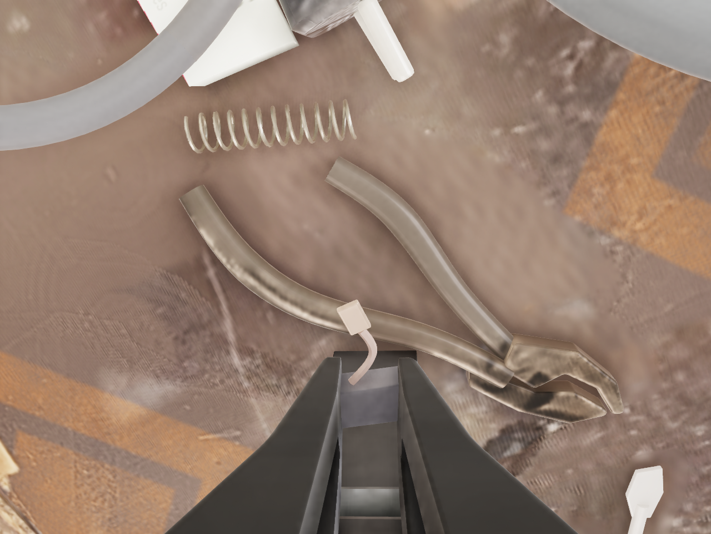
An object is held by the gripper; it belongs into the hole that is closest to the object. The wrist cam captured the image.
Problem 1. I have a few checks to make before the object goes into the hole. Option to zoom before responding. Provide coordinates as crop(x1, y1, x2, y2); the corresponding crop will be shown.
crop(150, 94, 590, 534)
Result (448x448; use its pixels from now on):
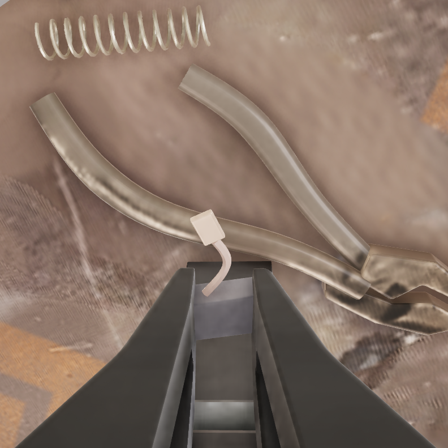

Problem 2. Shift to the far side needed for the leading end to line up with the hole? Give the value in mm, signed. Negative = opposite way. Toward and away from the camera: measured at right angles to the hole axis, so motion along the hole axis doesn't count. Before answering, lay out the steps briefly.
Leading end at (223,327), hole at (227,415)
Gap along the axis ≈ 21.0 mm
Pushed straight in, it lands at (226,416)
Its miss has a component of 1.0 px to the near side
Scale that way ≈ 3.43 px/mm
Offset = 1.0 / 3.43 = 0.3 mm
Answer: 0.3

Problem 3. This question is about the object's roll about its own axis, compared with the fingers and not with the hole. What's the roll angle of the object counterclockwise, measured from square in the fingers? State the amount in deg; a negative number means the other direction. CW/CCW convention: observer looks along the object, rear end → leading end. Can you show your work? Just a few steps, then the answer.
Across its leading end, its midline runs from (191,331) to (255,322)
Square in the fingers, that would run from (191,327) to (255,326)
So it's rolled about 9° counterclockwise
Answer: 9

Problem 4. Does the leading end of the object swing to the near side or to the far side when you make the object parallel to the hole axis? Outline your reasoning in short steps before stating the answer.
If it were straight, the object would be seen about 57° from end-on
It's seen about 41° from end-on
Its rear end leans 57 - 41 = 16° to the near side, so its leading end points to the far side
Answer: near side

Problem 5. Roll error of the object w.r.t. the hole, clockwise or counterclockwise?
counterclockwise
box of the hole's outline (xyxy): [187, 402, 267, 430]
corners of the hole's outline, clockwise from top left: (190,402), (265,402), (267,430), (187,430)
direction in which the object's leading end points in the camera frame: [0.04, 0.81, 0.58]
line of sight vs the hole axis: 50°
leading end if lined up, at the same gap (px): (225,326)
